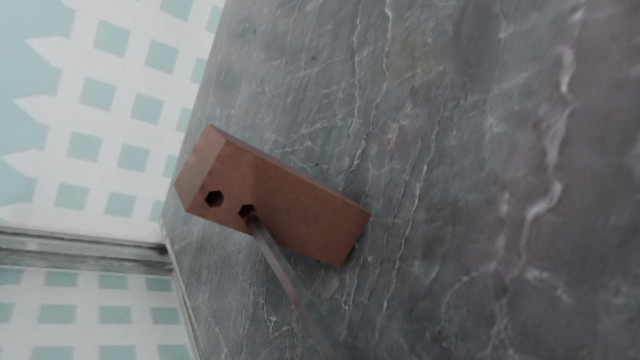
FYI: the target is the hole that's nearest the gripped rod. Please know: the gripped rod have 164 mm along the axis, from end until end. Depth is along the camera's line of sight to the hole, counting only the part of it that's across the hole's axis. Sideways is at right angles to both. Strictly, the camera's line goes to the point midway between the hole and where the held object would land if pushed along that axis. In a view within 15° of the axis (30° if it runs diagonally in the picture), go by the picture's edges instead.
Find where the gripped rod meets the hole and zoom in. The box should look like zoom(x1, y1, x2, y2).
zoom(210, 170, 310, 270)
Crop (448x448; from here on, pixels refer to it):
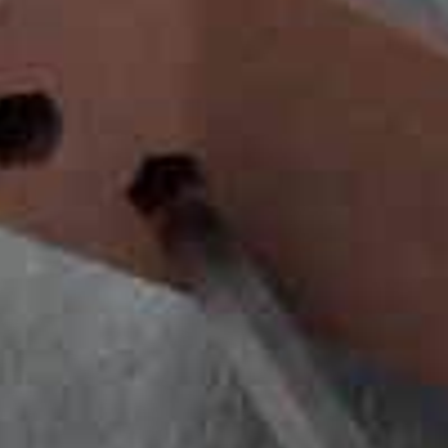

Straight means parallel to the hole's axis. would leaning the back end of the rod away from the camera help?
no

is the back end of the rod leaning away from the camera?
yes

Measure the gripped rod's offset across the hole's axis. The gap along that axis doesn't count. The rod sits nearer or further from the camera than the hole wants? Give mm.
Further, 2 mm.

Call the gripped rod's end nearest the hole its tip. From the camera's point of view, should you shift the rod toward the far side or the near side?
The near side

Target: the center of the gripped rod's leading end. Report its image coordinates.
(190, 229)

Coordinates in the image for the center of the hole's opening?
(168, 189)

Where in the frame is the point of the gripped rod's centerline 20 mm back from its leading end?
(294, 395)

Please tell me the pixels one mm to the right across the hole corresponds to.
13.9

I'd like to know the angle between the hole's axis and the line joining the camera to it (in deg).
30°

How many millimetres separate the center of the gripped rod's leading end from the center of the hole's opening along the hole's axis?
3 mm

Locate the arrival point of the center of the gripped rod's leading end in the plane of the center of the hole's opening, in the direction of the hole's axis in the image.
(179, 214)

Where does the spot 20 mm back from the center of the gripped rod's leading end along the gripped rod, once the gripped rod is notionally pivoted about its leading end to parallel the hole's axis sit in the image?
(290, 360)
